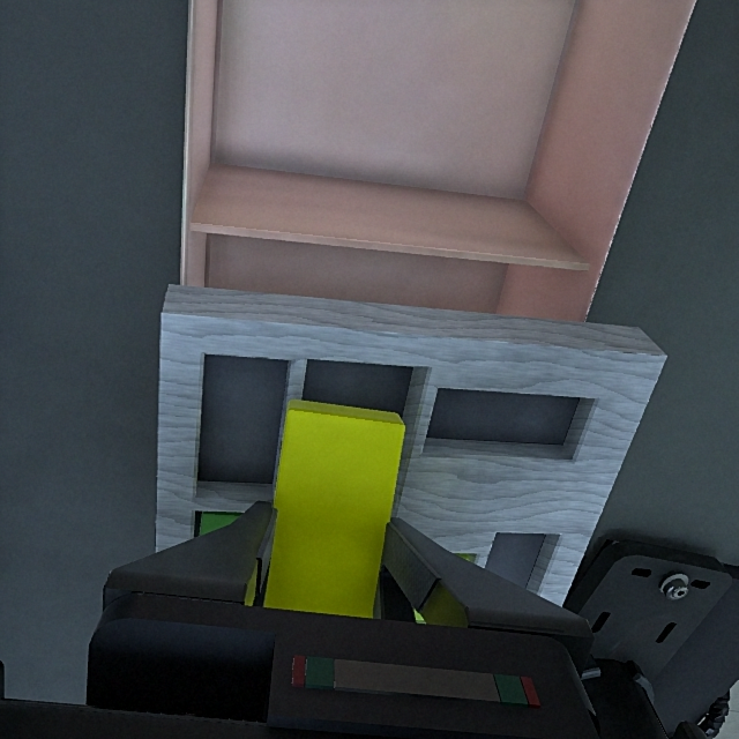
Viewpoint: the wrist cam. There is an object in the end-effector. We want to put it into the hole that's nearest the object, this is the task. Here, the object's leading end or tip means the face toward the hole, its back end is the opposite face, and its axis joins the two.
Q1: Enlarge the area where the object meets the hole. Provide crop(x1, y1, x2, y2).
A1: crop(60, 230, 500, 670)
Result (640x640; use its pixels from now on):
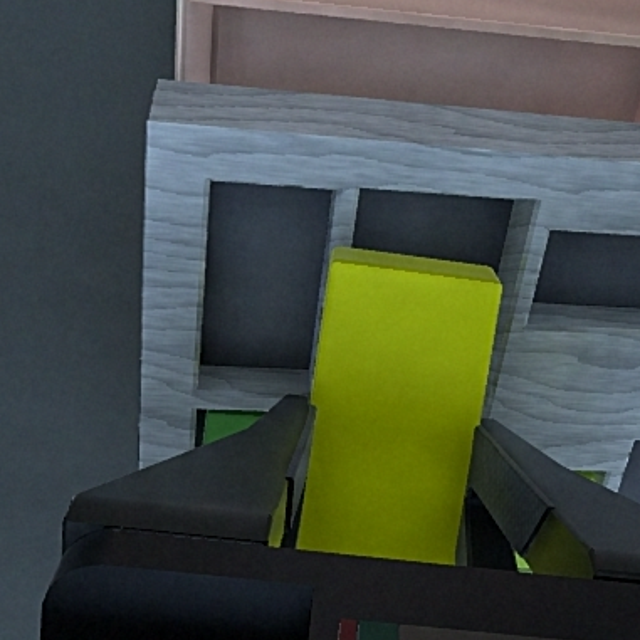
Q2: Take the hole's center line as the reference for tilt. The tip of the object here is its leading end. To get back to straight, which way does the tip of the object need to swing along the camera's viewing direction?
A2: Toward the camera
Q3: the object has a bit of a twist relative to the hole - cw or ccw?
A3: cw
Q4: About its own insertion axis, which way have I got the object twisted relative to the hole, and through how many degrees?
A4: Clockwise, through 1.9 degrees.
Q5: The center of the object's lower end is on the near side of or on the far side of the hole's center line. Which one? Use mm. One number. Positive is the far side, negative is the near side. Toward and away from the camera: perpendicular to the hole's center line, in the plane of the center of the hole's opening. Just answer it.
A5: 5.2
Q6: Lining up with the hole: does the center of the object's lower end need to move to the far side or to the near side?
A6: near side
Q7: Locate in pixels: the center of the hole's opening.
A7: (423, 335)
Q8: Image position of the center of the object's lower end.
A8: (389, 413)
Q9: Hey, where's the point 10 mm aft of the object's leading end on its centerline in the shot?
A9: (391, 433)
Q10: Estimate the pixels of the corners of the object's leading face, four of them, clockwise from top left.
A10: (332, 243), (494, 265), (443, 572), (288, 557)
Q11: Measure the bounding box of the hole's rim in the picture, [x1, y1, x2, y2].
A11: [320, 187, 539, 458]
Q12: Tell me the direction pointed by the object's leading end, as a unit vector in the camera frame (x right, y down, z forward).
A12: [-0.09, -0.15, 0.98]
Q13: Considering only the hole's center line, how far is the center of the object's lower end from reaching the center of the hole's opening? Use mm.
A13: 13.7 mm
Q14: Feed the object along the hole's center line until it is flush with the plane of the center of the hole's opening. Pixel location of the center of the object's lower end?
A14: (383, 364)
